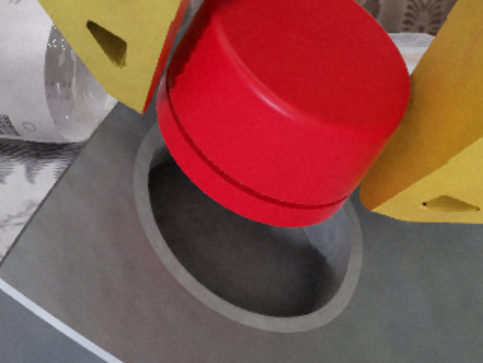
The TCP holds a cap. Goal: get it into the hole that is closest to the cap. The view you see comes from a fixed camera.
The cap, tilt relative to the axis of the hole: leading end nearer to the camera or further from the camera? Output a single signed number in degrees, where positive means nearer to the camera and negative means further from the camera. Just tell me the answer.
1
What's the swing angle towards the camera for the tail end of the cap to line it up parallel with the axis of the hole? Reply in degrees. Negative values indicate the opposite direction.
1
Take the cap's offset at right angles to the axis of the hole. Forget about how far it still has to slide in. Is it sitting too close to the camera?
No
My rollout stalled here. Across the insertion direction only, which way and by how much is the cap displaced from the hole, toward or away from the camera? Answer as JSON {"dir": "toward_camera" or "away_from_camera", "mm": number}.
{"dir": "away_from_camera", "mm": 2.4}
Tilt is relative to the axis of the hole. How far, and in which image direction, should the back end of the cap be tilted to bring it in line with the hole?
3° to the right
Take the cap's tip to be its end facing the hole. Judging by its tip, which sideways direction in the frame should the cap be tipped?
Left
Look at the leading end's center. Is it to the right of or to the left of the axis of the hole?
Left
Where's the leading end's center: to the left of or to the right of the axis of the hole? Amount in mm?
Left, 5.7 mm
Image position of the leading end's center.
[258, 134]
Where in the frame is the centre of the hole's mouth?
[255, 209]
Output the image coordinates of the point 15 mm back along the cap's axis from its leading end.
[311, 51]
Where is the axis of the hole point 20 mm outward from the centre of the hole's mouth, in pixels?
[329, 115]
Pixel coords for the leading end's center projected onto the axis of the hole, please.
[284, 172]
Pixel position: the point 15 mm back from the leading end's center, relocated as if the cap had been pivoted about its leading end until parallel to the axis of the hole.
[316, 57]
